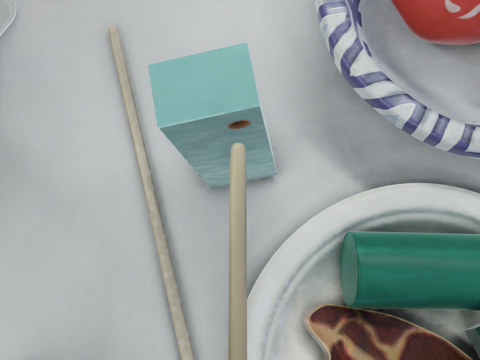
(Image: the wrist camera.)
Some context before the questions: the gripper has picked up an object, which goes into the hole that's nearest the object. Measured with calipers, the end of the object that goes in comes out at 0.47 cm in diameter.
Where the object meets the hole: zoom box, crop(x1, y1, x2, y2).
crop(170, 100, 310, 240)
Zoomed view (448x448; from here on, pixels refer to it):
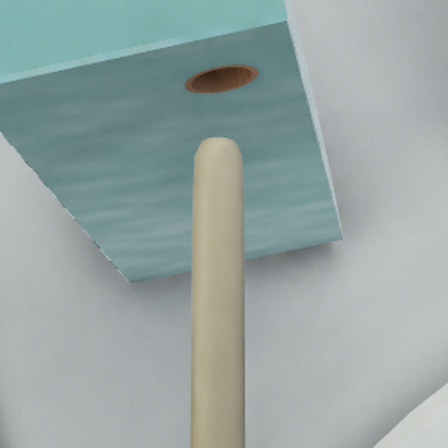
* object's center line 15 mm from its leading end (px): (218,297)

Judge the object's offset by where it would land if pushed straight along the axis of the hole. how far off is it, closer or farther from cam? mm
closer, 3 mm

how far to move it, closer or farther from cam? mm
farther, 3 mm
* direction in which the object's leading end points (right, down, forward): [0.00, -0.95, 0.32]

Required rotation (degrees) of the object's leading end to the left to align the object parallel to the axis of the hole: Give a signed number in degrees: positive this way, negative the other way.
10

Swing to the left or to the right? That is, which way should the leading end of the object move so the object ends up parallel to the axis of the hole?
left
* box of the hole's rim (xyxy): [190, 67, 252, 91]
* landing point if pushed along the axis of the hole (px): (204,71)
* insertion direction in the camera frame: [-0.18, -0.95, 0.24]
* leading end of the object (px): (218,144)

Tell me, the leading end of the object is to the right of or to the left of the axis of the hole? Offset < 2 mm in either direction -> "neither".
neither

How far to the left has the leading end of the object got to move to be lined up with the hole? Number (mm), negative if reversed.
-1

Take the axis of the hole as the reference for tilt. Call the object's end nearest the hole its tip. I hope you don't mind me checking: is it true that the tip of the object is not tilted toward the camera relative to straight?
Yes
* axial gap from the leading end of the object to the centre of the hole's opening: 7 mm
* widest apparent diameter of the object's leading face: 48 px
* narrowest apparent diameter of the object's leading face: 18 px
